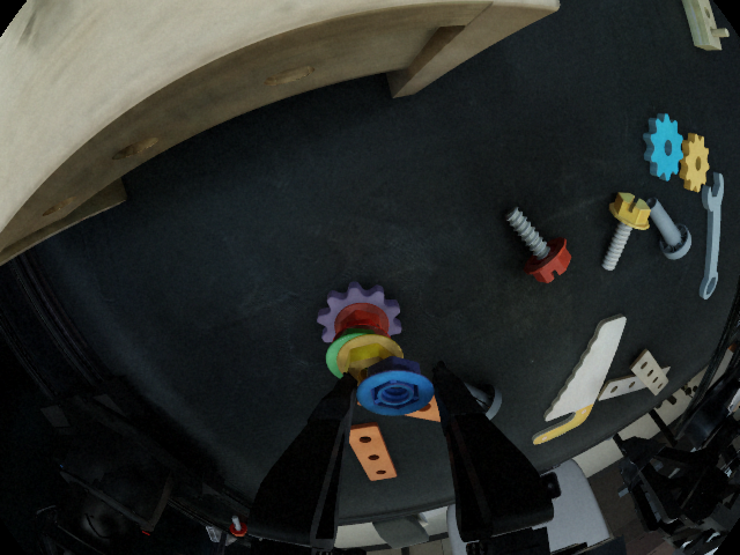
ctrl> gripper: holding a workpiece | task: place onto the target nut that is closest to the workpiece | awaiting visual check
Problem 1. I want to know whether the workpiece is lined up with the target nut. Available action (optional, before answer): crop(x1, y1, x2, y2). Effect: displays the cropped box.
crop(310, 290, 470, 450)
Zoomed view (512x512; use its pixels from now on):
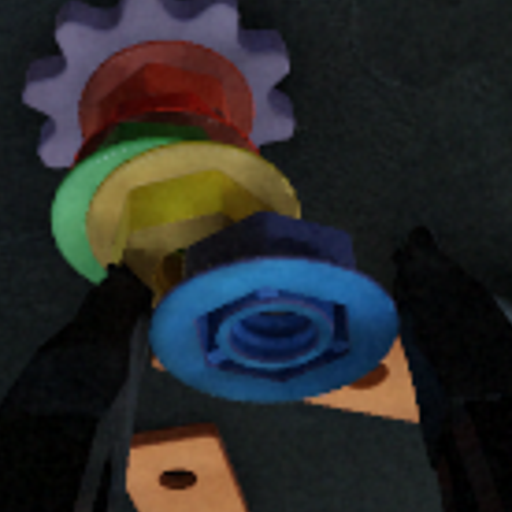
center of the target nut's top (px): [196, 277]
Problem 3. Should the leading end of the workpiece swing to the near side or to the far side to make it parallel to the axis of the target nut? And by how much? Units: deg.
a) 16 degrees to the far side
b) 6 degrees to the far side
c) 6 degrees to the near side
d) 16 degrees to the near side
b
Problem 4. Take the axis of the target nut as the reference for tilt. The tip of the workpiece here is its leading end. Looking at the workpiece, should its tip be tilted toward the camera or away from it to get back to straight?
away
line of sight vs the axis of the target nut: 45 degrees
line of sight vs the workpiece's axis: 51 degrees
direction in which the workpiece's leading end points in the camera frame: [0.02, -0.54, 0.84]
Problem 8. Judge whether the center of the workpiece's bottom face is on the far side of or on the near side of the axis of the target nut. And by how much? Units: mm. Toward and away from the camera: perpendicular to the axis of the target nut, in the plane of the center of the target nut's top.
near side, 2.9 mm
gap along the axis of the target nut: 3.2 mm
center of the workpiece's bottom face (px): [271, 270]
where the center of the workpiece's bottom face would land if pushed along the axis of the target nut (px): [269, 255]
